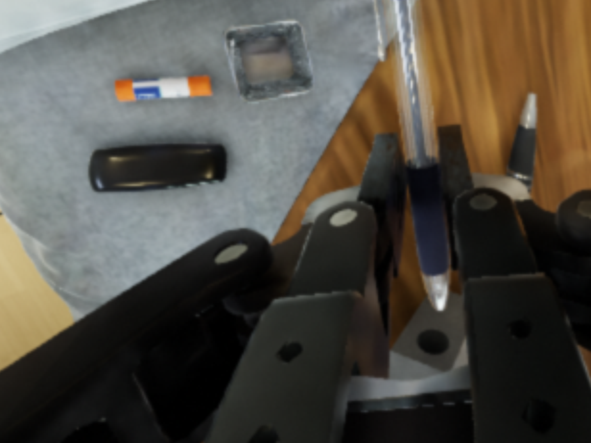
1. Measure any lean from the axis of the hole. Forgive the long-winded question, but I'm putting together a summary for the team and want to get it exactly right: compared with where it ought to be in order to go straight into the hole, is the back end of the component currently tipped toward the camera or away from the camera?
Toward

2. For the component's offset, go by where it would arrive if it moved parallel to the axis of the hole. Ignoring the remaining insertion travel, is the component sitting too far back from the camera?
Yes.

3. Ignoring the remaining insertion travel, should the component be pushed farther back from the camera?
No.

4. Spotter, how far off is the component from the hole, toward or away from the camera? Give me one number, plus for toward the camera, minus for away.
-3.0 mm

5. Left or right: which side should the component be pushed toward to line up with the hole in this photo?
left

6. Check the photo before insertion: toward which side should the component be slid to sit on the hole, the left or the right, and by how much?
The left, 1.1 mm

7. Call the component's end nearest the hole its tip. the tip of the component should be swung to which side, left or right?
left

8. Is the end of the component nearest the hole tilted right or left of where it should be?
right

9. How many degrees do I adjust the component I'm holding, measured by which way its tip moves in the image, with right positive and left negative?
-10°
